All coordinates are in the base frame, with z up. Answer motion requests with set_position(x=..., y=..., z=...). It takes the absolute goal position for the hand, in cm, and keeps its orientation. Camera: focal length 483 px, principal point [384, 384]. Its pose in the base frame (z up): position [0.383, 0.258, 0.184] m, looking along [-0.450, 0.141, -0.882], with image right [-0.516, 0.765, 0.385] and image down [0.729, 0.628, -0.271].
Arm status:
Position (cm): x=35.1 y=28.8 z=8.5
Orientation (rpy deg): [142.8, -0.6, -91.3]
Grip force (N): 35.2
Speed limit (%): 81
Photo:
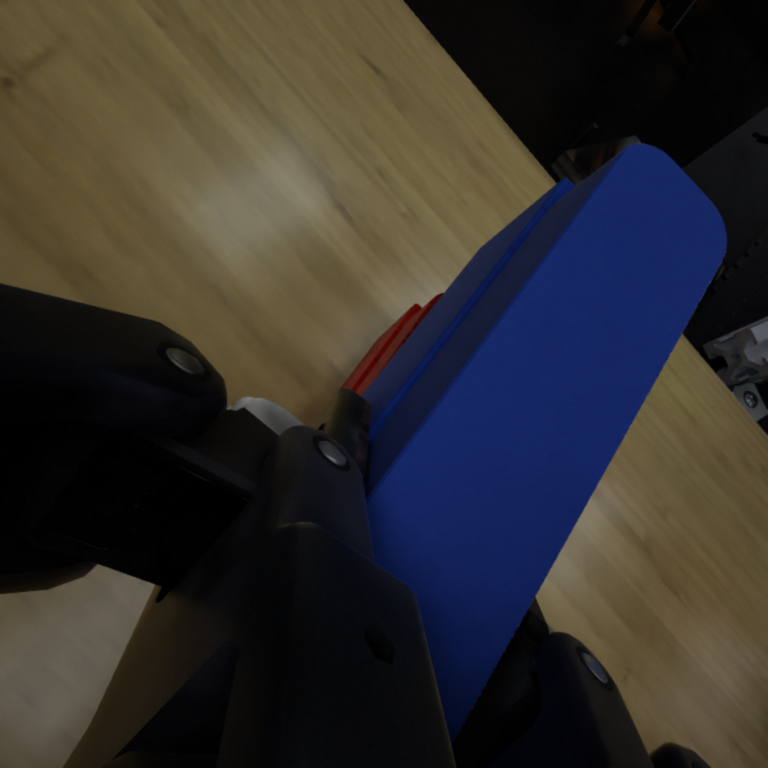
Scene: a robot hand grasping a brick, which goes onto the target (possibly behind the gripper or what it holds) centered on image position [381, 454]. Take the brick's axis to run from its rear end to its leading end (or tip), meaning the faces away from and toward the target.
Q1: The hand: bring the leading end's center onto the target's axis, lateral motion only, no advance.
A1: set_position(x=35.1, y=28.8, z=8.5)
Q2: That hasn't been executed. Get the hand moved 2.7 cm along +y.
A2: set_position(x=35.1, y=31.5, z=8.5)
